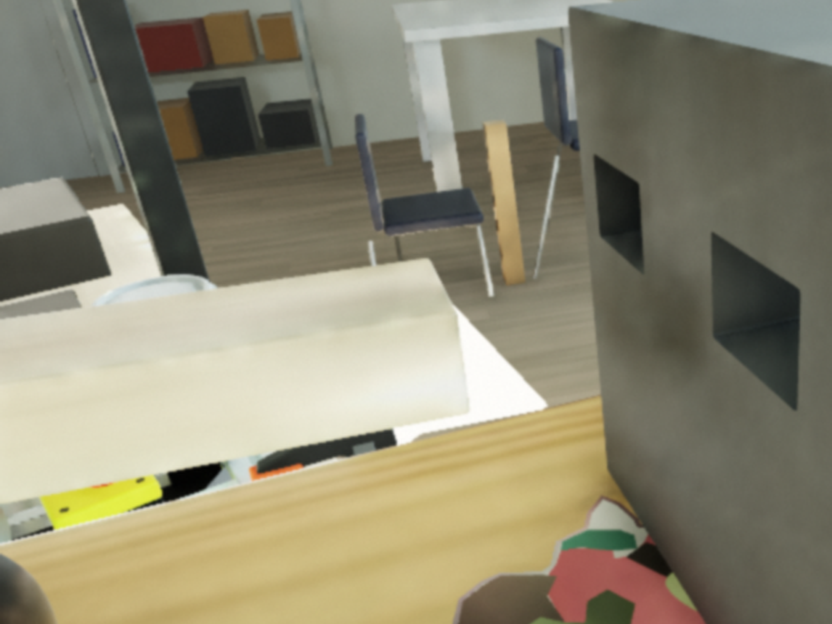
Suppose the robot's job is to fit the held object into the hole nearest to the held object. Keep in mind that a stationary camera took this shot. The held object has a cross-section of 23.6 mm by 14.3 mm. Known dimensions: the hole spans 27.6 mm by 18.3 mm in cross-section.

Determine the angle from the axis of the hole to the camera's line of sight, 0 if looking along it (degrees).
66

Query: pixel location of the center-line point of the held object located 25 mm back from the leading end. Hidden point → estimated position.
(254, 363)

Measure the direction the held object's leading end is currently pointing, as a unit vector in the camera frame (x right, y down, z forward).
[0.94, -0.18, 0.27]

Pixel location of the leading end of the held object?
(449, 331)

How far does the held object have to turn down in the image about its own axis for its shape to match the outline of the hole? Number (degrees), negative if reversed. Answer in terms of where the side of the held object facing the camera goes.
+1

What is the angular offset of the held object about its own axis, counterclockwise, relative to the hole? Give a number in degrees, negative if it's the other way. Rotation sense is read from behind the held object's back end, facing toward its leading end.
+1

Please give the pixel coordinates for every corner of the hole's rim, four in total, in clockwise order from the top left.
(710, 230), (800, 289), (797, 413), (712, 337)

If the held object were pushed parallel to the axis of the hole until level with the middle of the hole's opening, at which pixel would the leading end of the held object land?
(736, 274)

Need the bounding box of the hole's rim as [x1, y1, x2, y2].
[710, 230, 800, 413]

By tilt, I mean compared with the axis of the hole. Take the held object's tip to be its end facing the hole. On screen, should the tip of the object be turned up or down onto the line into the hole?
up

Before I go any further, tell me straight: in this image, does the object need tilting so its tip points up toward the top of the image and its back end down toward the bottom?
Yes

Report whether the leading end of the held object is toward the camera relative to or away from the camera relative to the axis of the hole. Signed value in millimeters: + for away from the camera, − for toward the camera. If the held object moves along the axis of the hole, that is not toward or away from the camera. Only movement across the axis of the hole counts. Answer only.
+2

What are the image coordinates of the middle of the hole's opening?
(751, 316)

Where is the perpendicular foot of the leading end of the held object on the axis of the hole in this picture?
(461, 377)

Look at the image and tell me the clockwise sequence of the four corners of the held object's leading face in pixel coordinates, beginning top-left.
(429, 256), (457, 310), (471, 415), (442, 347)

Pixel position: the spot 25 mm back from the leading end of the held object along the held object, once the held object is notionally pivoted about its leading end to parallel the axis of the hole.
(256, 369)

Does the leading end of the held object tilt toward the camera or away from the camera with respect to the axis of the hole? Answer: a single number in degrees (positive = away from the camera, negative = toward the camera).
0
